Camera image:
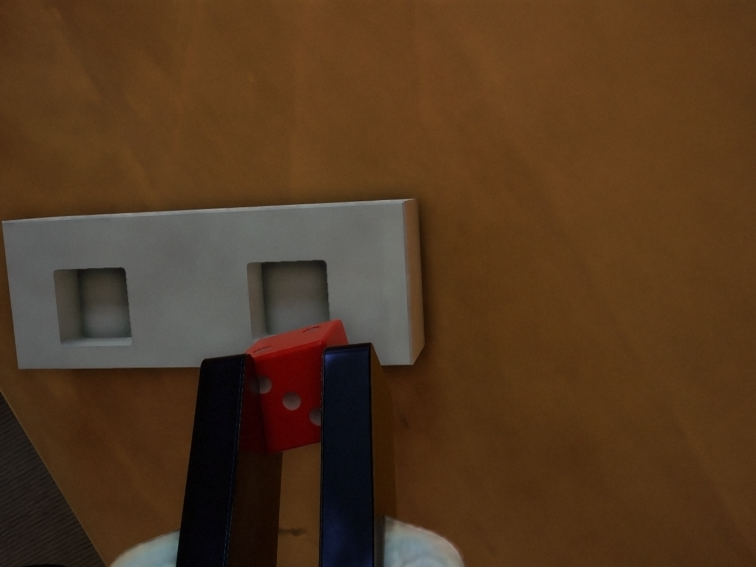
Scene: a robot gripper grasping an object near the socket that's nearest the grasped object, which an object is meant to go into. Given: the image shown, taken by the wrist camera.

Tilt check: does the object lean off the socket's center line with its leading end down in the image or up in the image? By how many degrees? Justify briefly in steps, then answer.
Leading end at (311, 371)
10 mm back along its center line: (298, 389)
If it were straight, that would be at (295, 386)
The difference has a component of 2.7 px down in the image
At about 6.16 px/mm, that's 2.7 / 6.16 = 0.4 mm
Its tail end leans asin(0.4 / 10) = 2° that way, so its leading end points up in the image
=> Up, 2°
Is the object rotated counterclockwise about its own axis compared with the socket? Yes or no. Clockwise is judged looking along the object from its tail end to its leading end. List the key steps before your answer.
Across its leading end, its midline runs from (298, 328) to (325, 413)
Matched to the socket, that would run from (308, 326) to (315, 414)
So it's rolled about 13° counterclockwise
=> Yes
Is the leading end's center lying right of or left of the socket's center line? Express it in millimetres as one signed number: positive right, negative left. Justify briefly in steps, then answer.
Leading end at (311, 371), socket at (288, 302)
Gap along the axis ≈ 29.1 mm
Pushed straight in, it lands at (348, 337)
Its miss has a component of 59.8 px right
Scale that way ≈ 4.67 px/mm
Offset = 59.8 / 4.67 = 12.8 mm
=> 12.8
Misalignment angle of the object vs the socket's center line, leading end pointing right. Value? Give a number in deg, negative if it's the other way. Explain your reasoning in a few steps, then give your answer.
Leading end at (311, 371)
10 mm back along its center line: (298, 389)
If it were straight, that would be at (295, 386)
The difference has a component of 3.0 px right
At about 6.11 px/mm, that's 3.0 / 6.11 = 0.5 mm
Its tail end leans asin(0.5 / 10) = 3° that way, so its leading end points left
=> -3
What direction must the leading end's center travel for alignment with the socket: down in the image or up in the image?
Up
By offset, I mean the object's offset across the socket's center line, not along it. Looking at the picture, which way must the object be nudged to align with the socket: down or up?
Up
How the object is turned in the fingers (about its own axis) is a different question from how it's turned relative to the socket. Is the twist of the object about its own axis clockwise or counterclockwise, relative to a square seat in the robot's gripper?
Counterclockwise
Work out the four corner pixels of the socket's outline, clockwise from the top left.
(246, 262), (326, 259), (331, 342), (252, 343)
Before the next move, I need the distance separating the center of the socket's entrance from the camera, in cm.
16.4 cm
